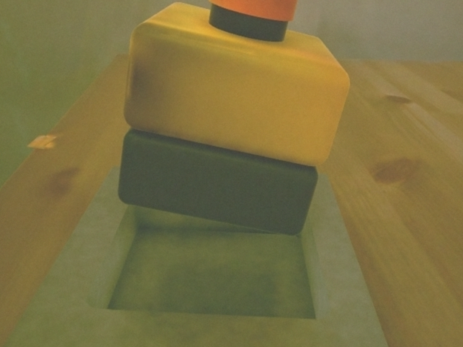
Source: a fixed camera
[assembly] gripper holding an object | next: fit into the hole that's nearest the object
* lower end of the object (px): (215,182)
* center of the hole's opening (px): (214,241)
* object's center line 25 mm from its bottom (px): (226,129)
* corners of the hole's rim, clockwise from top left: (135,189), (304,196), (333,319), (81,308)
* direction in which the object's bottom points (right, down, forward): [-0.19, 0.89, 0.41]
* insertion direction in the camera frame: [-0.03, 0.90, 0.45]
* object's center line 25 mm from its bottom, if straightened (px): (216,129)
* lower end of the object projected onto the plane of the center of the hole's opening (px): (215,197)
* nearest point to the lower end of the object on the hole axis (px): (214,225)

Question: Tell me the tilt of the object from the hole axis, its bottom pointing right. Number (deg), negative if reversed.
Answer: -9

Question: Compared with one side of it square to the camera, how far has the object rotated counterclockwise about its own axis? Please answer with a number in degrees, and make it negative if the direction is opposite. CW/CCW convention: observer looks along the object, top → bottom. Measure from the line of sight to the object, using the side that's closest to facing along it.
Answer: +1

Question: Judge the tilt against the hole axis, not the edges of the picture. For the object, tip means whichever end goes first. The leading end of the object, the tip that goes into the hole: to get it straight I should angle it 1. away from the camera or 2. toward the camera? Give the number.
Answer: 1

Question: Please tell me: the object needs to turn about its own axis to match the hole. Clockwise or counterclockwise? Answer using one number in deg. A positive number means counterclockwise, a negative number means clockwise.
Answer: +1

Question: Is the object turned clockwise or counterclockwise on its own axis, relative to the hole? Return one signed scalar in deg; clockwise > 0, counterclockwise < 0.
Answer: +1

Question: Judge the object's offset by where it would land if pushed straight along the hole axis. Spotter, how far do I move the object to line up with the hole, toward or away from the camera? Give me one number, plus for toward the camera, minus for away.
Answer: +35.4 mm

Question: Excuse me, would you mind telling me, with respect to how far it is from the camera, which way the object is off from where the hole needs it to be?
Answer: Too far from the camera
